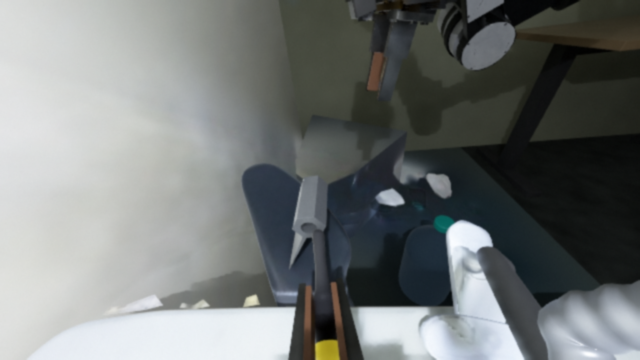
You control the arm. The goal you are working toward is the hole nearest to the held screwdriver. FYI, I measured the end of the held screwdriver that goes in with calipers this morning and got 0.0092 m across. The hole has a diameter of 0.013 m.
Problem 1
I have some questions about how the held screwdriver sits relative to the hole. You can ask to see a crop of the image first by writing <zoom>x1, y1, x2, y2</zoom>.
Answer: <zoom>240, 180, 340, 280</zoom>
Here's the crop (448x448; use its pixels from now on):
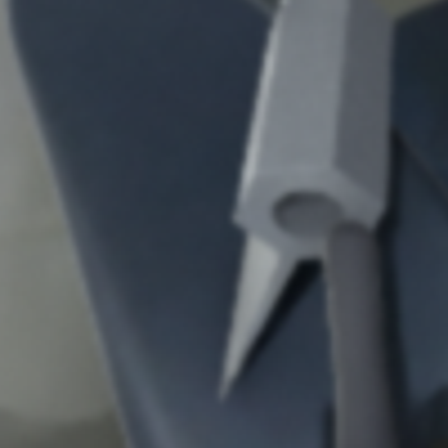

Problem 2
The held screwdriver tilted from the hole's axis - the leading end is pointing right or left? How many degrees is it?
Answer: Left, 7 deg

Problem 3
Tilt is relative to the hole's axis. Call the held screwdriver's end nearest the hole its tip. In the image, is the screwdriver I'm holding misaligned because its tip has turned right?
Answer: No

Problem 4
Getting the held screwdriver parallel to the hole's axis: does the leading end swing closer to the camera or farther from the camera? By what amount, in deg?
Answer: 0 deg

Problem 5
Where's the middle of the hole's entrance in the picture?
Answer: [309, 215]

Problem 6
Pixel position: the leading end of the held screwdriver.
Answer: [349, 228]

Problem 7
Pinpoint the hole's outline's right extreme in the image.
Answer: [346, 219]

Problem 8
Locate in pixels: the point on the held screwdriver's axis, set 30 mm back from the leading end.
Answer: [363, 397]

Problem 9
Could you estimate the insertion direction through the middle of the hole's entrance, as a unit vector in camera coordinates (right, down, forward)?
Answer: [0.05, -0.61, 0.79]

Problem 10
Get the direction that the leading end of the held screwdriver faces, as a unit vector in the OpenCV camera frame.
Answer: [-0.07, -0.62, 0.78]

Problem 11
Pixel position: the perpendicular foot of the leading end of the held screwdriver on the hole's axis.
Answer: [306, 235]

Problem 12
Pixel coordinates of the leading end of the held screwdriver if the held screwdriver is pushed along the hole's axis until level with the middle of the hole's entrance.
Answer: [350, 208]
